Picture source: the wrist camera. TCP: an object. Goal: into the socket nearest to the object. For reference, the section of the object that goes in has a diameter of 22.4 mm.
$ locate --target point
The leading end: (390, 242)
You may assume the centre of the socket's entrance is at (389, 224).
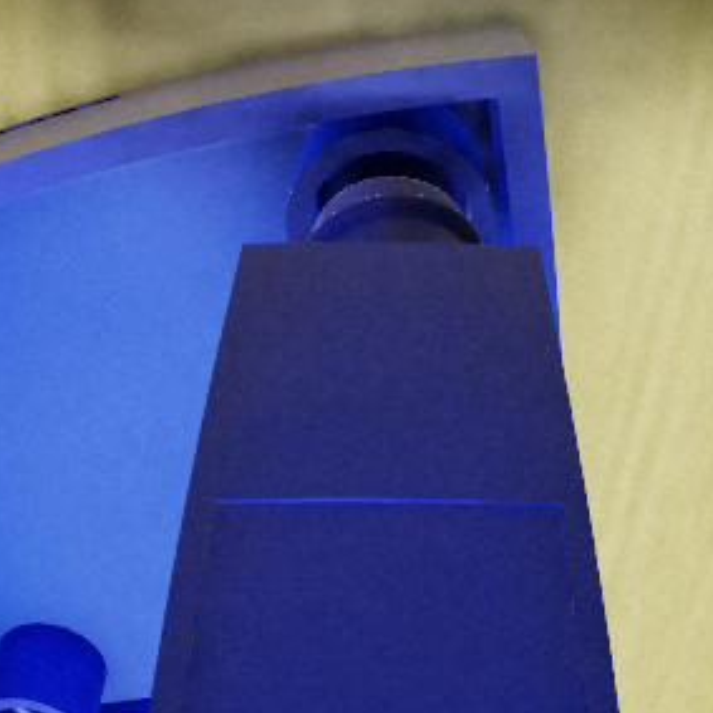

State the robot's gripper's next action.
Swing the object's tail end 8° to the near side, pivoting on its leading end. Shift the object 7.0 mm to the far side. Then guide it straight in.
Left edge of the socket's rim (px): (308, 225)
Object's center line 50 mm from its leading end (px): (385, 522)
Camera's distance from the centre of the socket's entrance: 15.2 cm
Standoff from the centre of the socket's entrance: 23.7 mm
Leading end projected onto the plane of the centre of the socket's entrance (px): (391, 183)
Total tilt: 8°
